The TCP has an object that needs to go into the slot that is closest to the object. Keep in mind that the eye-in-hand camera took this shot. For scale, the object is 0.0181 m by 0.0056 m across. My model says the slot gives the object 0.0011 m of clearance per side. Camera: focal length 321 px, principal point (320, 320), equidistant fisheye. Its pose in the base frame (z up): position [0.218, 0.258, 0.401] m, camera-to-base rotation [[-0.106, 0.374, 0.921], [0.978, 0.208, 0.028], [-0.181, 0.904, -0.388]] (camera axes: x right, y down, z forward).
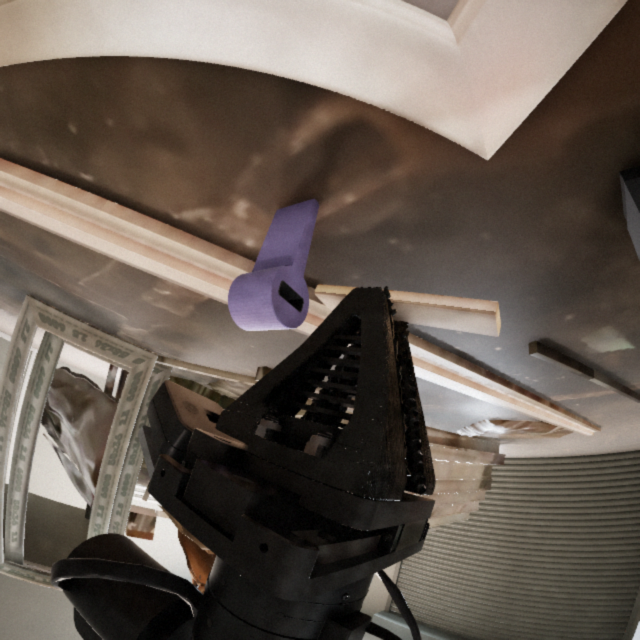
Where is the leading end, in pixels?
(325, 298)
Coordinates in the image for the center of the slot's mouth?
(291, 296)
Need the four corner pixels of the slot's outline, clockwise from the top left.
(282, 280), (303, 299), (300, 312), (278, 293)
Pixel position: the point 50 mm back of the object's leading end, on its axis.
(422, 310)
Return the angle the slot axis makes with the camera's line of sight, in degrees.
54°
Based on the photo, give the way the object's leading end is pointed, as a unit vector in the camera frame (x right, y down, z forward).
[-0.76, -0.13, 0.64]
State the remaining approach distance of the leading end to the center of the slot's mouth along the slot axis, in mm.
21.6 mm
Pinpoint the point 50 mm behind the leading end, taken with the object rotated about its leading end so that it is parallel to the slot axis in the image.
(428, 288)
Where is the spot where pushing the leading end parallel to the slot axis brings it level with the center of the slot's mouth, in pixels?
(290, 302)
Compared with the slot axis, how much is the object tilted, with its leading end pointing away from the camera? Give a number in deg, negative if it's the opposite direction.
10
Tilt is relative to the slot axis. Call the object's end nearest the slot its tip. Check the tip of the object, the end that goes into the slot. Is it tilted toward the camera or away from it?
Away from it
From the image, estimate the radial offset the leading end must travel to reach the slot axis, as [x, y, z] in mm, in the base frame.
[0.2, 0.1, -3.3]
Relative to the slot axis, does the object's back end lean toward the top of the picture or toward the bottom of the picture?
down
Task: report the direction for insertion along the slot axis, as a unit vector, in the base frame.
[0.59, -0.80, 0.00]
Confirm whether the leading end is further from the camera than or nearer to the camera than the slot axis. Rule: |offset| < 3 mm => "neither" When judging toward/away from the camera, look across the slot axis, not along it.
neither
